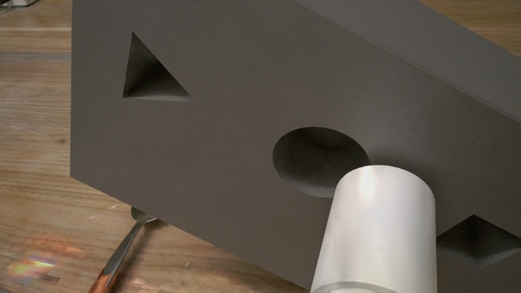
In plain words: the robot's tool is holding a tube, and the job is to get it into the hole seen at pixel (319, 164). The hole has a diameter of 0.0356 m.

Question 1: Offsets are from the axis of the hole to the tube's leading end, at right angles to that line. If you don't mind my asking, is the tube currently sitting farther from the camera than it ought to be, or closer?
farther
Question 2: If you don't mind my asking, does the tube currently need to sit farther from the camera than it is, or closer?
closer
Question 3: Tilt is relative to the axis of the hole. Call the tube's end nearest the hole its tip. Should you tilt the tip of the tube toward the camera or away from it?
toward
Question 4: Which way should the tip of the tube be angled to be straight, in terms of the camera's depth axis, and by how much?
Toward the camera, 3°
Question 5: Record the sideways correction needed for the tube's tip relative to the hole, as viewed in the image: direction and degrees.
Left, 3°
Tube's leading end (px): (382, 200)
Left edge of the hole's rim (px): (272, 157)
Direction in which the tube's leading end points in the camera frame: [0.32, -0.62, 0.72]
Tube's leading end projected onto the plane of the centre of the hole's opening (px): (383, 190)
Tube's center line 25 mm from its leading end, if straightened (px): (379, 262)
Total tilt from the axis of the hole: 4 degrees
